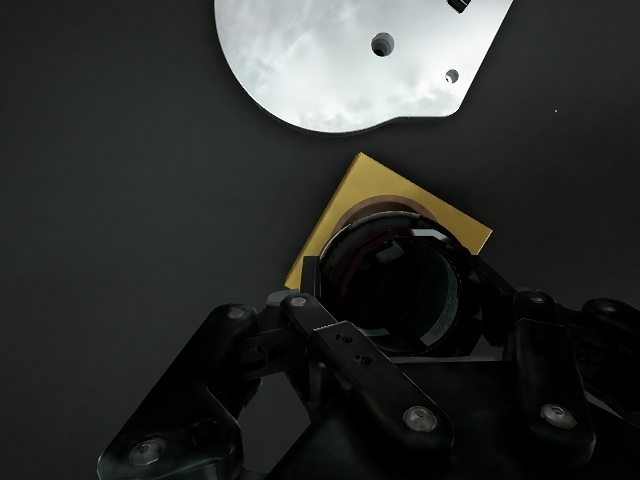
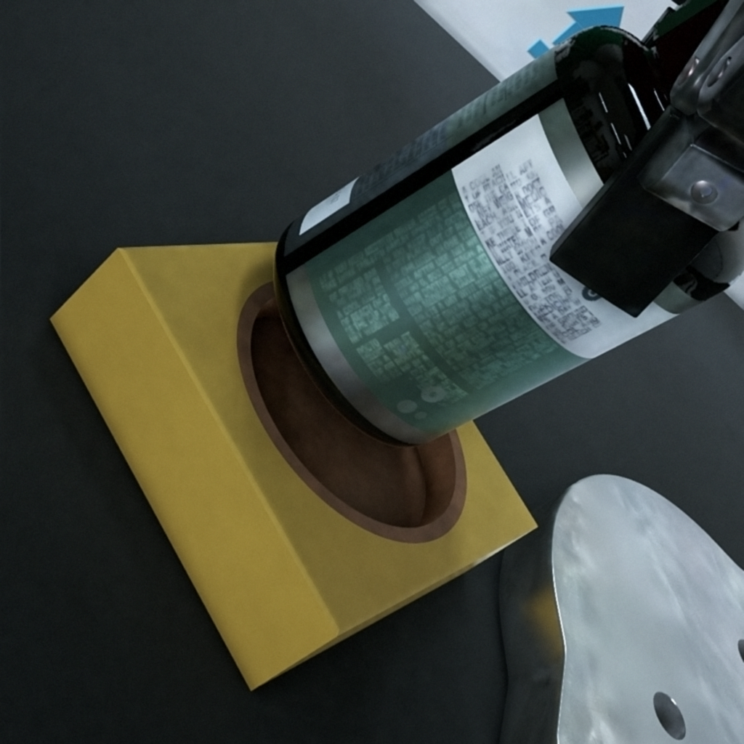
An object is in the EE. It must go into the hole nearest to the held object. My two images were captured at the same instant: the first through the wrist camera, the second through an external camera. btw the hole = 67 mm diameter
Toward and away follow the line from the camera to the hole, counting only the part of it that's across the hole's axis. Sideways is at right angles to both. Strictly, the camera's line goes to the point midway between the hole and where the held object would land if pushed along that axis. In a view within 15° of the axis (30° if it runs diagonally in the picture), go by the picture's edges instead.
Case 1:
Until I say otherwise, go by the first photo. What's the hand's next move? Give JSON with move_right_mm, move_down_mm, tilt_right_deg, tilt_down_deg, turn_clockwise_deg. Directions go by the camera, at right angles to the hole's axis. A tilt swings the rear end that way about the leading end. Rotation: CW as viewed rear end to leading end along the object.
{"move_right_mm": 13.2, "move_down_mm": -11.0, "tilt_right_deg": 0, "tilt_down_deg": 8, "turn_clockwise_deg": 0}
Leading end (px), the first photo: [366, 273]
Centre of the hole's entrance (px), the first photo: [386, 254]
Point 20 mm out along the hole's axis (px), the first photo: [393, 261]
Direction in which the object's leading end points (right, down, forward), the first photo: [-0.01, 0.01, 1.00]
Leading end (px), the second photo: [352, 337]
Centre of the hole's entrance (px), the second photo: [359, 405]
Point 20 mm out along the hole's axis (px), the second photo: [415, 360]
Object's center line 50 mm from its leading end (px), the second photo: [518, 239]
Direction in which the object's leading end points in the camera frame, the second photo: [-0.77, 0.43, 0.47]
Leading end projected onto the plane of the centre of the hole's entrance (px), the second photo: [339, 347]
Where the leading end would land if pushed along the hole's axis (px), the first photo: [365, 272]
